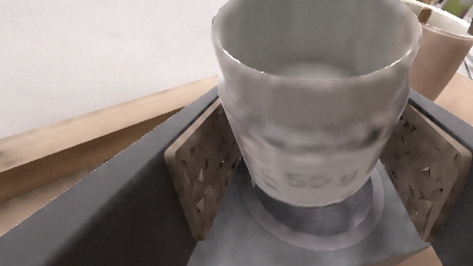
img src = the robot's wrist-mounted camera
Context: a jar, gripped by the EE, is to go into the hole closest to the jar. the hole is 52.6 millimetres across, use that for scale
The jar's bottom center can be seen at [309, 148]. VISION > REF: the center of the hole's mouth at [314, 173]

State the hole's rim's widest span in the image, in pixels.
127 px

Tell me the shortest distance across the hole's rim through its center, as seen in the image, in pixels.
100 px

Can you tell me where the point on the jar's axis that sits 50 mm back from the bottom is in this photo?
[314, 18]

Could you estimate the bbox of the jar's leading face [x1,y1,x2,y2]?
[246, 104, 373, 210]

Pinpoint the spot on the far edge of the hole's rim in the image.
[328, 135]

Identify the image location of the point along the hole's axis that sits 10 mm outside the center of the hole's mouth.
[320, 158]

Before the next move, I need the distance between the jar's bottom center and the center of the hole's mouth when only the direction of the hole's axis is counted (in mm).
10.1 mm

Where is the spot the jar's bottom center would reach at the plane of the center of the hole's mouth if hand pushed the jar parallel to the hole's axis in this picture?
[303, 164]

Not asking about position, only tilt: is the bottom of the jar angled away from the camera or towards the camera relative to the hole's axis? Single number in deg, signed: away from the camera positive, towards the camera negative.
+11

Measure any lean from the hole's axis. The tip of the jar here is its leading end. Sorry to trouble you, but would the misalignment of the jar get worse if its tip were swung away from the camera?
Yes

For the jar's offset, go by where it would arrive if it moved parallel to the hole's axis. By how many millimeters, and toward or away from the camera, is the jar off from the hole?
2.5 mm away from the camera.

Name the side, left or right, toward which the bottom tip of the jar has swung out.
right

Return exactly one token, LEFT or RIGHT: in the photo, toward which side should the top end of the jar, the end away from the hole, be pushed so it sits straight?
RIGHT
